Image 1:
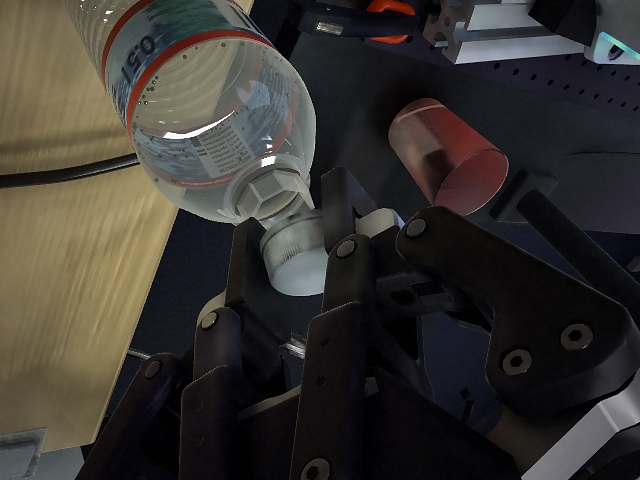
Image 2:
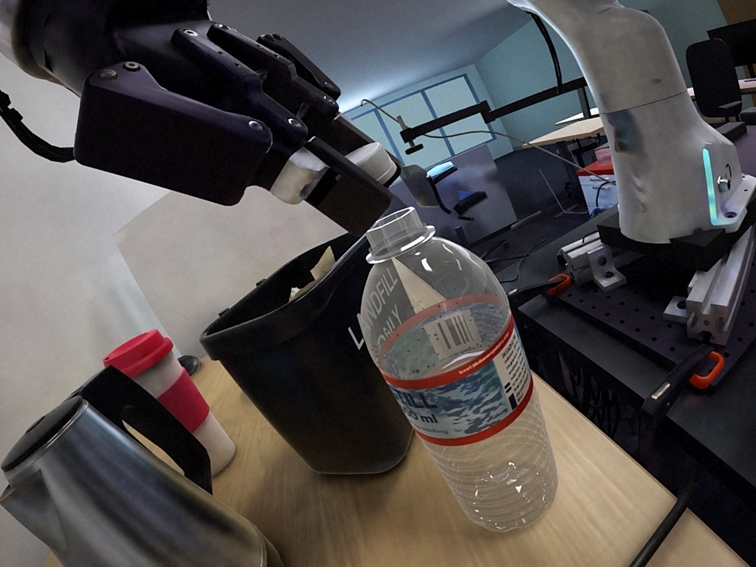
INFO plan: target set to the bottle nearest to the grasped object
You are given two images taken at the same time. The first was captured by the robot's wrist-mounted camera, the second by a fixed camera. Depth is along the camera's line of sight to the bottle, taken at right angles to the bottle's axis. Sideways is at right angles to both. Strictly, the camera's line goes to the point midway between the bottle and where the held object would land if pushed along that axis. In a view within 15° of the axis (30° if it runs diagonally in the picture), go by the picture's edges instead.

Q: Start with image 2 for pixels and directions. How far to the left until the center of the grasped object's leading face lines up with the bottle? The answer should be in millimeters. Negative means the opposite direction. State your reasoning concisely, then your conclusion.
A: Leading end at [365, 184], bottle at [388, 219]
Gap along the axis ≈ 16.6 mm
Pushed straight on, it lands at [383, 219]
Its miss has a component of 4.9 px to the left
Scale that way ≈ 2.46 px/mm
Offset = 4.9 / 2.46 = 2.0 mm
Final answer: -2.0
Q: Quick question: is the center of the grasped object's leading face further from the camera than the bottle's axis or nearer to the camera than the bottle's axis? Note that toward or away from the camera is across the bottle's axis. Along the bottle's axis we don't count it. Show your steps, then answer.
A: Image 2: leading end at [365, 184], bottle at [388, 219]
Image 1: leading end at [307, 237], bottle at [281, 215]
Let g be the gap along the axis, d the offset away from image 2's camera, and s the offset to the right in image 2
s ≈ -2.0 mm
In image 2 it looks 17.1 mm out along the axis: 0.99 g + 0.13 d = 17.1
In image 1 it looks 2.7 mm across the axis (right is positive): 0.81 d + 0.58 s = 2.7
Solving: g = 16.6 mm, d = 4.8 mm
Final answer: Further
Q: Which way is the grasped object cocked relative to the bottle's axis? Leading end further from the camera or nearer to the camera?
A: Further
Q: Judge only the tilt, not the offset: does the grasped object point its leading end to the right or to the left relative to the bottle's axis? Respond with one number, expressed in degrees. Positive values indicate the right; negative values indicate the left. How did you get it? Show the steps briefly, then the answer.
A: Leading end at [365, 184]
10 mm back along its center line: [353, 163]
If it were straight, that would be at [354, 162]
The difference has a component of 2.1 px to the left
At about 2.49 px/mm, that's 2.1 / 2.49 = 0.8 mm
Its back end leans asin(0.8 / 10) = 5° that way, so its leading end points to the right
Final answer: 5
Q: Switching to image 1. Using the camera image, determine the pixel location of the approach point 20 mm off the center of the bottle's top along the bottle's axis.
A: [309, 258]
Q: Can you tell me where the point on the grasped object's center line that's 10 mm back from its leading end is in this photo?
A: [315, 266]
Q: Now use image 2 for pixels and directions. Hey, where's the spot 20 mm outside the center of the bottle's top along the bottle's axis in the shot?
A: [366, 174]
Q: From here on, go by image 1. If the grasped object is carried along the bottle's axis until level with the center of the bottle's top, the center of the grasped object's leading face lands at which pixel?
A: [284, 202]
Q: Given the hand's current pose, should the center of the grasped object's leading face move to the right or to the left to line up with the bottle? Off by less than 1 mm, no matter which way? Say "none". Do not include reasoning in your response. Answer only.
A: Left
